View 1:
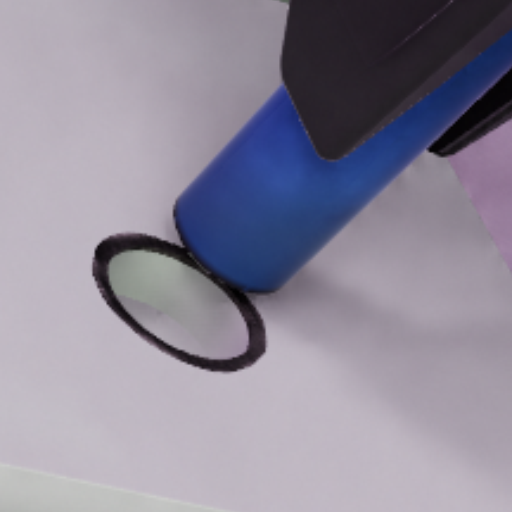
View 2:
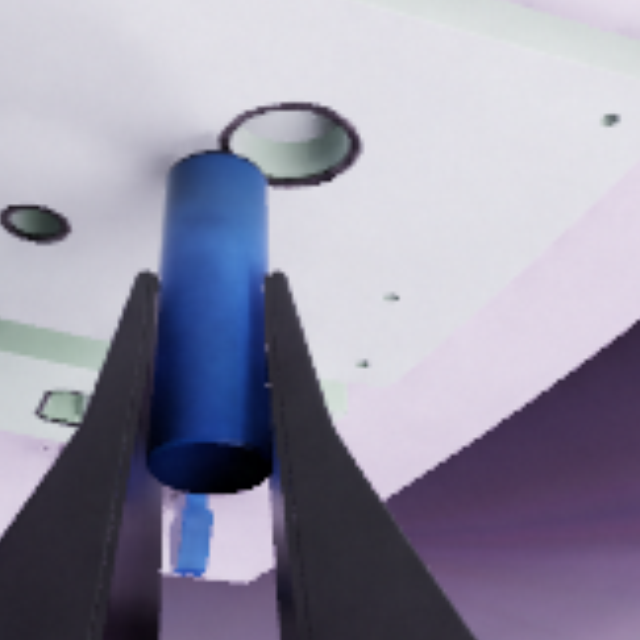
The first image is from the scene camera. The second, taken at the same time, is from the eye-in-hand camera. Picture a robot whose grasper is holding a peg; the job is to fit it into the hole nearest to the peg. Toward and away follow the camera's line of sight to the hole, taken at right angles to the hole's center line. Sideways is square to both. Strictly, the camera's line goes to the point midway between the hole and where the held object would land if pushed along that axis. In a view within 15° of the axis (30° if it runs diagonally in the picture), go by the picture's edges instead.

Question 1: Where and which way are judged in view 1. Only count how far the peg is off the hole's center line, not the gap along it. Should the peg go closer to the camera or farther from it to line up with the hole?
Closer
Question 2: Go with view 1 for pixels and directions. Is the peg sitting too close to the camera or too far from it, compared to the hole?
Too far
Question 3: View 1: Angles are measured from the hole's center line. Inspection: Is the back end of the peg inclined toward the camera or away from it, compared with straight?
The back end is inclined 5° toward the camera.
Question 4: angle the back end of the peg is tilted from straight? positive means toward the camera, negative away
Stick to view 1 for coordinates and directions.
+5°
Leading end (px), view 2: [216, 183]
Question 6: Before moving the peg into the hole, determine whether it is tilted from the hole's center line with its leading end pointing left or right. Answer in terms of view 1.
Left
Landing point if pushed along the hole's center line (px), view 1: [218, 257]
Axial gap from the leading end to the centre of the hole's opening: 2 mm
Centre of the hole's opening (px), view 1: [180, 301]
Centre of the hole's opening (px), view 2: [290, 147]
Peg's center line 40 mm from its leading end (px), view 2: [211, 404]
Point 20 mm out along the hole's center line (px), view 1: [280, 166]
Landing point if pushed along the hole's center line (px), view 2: [216, 171]
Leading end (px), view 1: [229, 242]
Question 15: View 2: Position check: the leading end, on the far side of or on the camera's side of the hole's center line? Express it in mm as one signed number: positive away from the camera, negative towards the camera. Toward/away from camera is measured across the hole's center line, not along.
7
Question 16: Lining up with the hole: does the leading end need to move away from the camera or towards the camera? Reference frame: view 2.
Towards
